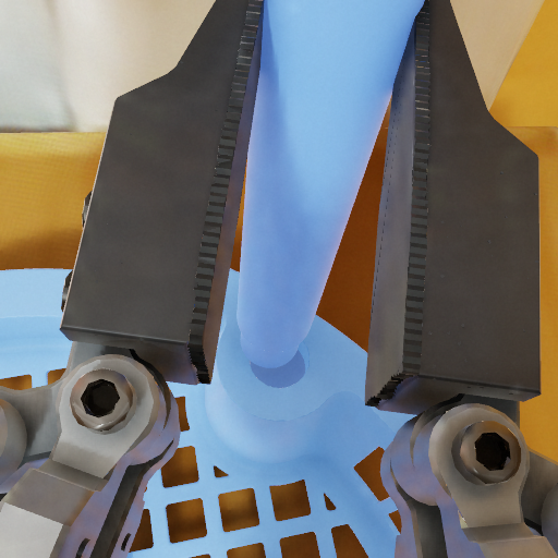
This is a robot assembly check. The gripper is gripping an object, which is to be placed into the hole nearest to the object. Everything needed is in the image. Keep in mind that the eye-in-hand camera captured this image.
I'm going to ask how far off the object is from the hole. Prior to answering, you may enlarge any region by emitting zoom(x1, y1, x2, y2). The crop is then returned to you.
zoom(170, 210, 400, 440)
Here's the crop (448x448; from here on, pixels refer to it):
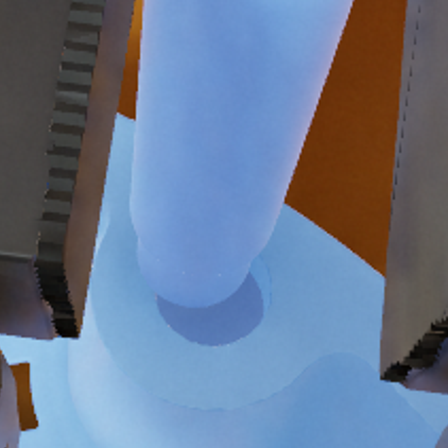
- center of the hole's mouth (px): (212, 287)
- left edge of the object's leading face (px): (137, 244)
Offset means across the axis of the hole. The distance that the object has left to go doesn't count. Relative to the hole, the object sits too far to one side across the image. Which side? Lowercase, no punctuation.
left
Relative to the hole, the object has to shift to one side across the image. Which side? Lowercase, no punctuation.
right
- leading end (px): (193, 255)
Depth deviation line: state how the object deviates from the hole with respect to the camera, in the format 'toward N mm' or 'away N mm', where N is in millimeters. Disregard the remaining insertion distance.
away 3.6 mm
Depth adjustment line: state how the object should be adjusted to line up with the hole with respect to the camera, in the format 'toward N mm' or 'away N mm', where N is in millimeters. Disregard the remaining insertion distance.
toward 3.6 mm
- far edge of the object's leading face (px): (203, 203)
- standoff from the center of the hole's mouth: 3.6 mm
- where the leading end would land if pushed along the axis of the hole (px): (192, 261)
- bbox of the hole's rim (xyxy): [154, 231, 271, 345]
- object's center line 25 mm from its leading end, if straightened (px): (201, 202)
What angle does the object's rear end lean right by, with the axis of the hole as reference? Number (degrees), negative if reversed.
1
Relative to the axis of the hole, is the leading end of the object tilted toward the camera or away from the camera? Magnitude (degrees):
3° toward
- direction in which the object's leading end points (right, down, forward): [-0.08, 0.43, 0.90]
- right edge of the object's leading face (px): (249, 266)
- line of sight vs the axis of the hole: 16°
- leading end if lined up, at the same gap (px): (214, 281)
